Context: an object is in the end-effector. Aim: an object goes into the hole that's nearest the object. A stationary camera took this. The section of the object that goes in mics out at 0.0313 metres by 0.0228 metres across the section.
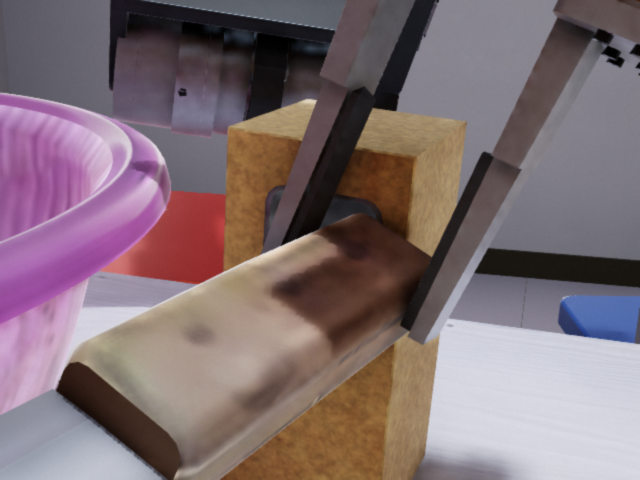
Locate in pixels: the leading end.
x=385, y=269
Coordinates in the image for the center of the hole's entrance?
x=320, y=236
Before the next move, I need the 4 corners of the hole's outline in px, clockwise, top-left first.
x=271, y=186, x=379, y=205, x=371, y=287, x=266, y=264
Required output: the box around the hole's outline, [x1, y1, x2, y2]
[266, 186, 379, 287]
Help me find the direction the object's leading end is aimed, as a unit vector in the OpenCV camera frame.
[0.47, -0.22, 0.85]
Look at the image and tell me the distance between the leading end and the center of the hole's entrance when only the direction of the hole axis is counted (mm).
1.8 mm
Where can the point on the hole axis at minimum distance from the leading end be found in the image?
x=318, y=238
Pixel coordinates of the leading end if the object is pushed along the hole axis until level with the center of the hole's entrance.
x=387, y=267
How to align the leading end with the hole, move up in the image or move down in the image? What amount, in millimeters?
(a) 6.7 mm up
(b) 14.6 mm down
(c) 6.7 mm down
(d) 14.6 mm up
a
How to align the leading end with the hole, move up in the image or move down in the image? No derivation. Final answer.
up
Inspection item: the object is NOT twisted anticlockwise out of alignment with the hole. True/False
True
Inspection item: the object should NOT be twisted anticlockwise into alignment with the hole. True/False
False
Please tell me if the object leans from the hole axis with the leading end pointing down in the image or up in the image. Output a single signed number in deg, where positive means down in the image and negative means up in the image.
3
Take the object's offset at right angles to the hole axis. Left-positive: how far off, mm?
-19.6 mm
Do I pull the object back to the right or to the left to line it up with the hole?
left
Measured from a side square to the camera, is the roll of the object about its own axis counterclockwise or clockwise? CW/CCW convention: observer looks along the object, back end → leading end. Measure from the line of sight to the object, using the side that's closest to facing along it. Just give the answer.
counterclockwise
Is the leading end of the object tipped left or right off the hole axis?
right
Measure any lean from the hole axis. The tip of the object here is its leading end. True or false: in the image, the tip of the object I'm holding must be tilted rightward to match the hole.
False
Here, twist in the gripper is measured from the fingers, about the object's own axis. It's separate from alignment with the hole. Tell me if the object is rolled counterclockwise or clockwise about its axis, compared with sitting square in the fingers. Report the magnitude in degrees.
clockwise, 7 degrees
